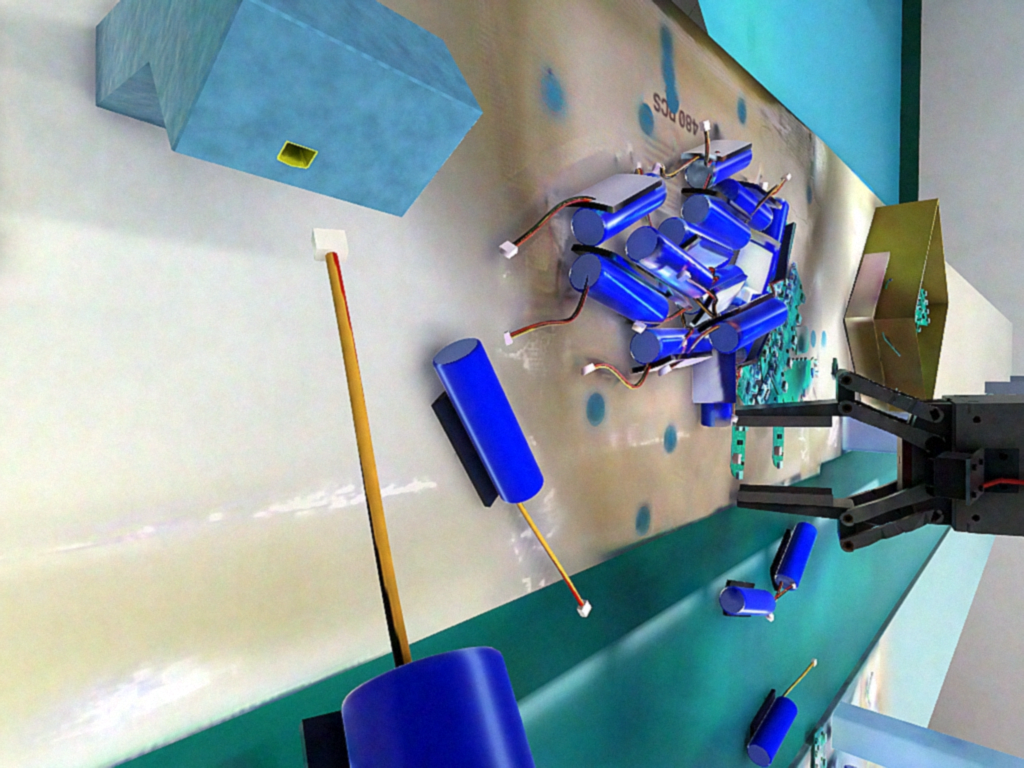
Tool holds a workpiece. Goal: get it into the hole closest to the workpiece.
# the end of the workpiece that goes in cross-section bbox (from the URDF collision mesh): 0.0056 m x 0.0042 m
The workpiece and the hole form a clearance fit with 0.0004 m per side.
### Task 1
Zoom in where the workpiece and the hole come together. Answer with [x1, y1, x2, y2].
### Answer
[80, 0, 500, 420]
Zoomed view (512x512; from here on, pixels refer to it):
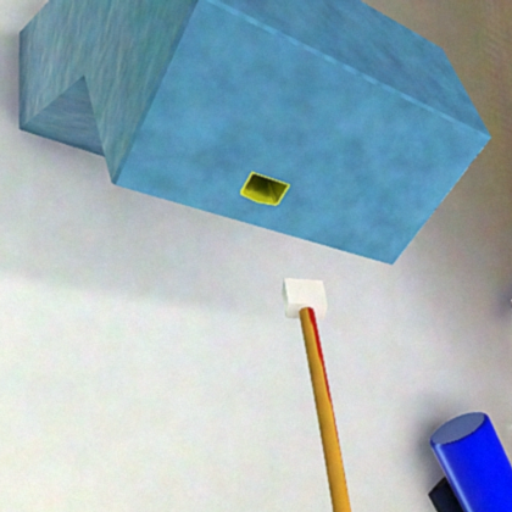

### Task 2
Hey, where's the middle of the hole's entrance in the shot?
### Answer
[264, 190]

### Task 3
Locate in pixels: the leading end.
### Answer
[301, 287]

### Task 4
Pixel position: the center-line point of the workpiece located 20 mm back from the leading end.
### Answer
[323, 384]

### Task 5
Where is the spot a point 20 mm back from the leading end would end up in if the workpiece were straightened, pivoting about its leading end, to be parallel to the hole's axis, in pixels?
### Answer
[340, 393]

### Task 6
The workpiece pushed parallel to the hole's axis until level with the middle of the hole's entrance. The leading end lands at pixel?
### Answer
[255, 160]

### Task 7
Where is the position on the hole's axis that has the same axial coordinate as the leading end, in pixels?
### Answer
[309, 313]

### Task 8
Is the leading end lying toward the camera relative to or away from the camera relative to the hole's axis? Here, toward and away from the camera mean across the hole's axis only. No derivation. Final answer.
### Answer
Toward

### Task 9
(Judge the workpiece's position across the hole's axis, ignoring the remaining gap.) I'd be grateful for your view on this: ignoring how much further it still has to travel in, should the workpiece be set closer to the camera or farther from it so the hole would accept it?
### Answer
farther

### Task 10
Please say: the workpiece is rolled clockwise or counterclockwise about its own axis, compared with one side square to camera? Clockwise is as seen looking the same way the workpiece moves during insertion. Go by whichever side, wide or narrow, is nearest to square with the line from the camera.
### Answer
Clockwise

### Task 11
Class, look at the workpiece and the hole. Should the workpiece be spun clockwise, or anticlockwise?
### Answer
clockwise

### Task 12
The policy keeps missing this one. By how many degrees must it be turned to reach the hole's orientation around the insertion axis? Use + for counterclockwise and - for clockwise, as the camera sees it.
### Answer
-19.6°

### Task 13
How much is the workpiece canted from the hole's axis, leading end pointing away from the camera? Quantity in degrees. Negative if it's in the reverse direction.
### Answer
8.1

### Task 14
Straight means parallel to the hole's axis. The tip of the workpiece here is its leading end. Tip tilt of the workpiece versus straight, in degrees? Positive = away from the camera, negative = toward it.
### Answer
+8.1°

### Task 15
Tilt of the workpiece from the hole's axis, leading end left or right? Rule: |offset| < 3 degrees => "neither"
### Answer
Right

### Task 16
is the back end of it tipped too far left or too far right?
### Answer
left
